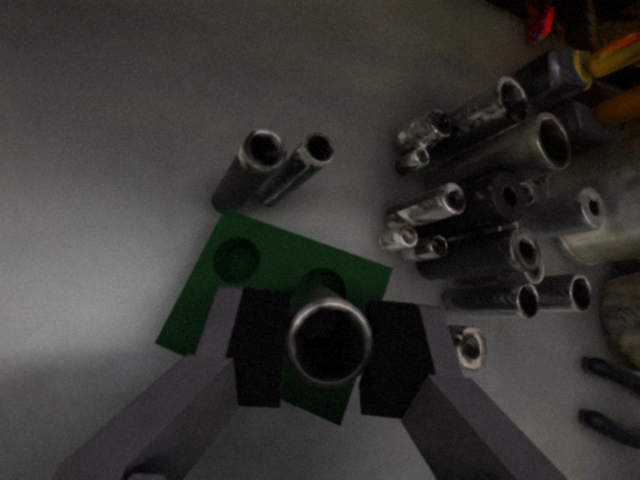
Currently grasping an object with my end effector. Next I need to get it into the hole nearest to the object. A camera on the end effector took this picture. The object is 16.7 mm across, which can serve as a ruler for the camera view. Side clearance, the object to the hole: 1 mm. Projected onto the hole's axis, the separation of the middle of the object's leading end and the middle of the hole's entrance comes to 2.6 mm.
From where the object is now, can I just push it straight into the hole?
Not yet. Swing the object's tail end 7° to the left and 15° toward the top of the picture, pivoting on its leading end. Shift the object 3.0 mm to the right and 5.6 mm toward the top of the picture. Then push it straight in.
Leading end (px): (313, 306)
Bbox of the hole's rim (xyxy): [296, 267, 346, 317]
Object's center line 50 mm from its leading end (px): (324, 331)
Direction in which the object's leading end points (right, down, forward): [-0.07, 0.08, 0.99]
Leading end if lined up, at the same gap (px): (321, 290)
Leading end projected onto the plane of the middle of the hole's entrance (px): (313, 307)
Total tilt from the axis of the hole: 17°
